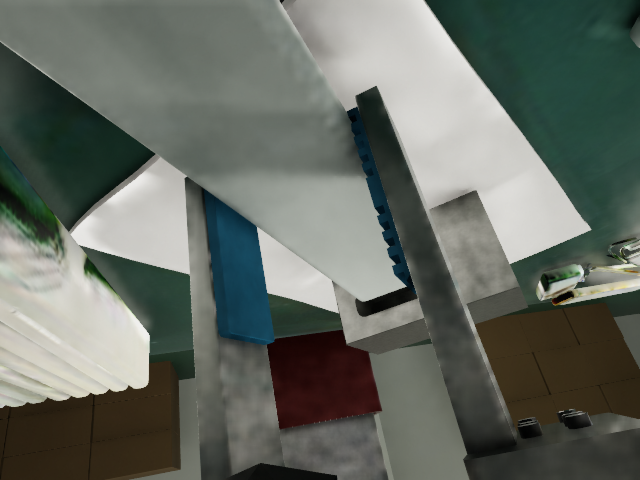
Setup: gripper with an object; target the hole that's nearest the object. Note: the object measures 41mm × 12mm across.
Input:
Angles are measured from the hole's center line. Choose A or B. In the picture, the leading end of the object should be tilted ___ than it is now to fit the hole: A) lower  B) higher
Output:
B
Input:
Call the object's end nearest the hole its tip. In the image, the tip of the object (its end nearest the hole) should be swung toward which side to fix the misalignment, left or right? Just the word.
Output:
right
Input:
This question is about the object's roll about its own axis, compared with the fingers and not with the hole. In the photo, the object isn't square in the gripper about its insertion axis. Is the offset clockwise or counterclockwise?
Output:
Counterclockwise
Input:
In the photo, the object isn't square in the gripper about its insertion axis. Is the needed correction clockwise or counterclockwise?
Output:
Clockwise
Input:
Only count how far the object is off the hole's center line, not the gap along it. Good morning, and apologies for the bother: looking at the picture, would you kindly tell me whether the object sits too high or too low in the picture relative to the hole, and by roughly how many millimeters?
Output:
Too high, by 2 mm
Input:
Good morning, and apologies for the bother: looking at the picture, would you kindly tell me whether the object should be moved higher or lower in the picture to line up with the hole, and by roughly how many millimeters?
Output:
Lower, by 2 mm
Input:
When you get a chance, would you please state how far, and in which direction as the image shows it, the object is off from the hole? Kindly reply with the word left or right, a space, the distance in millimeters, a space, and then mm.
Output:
right 9 mm
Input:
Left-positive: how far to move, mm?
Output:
9 mm
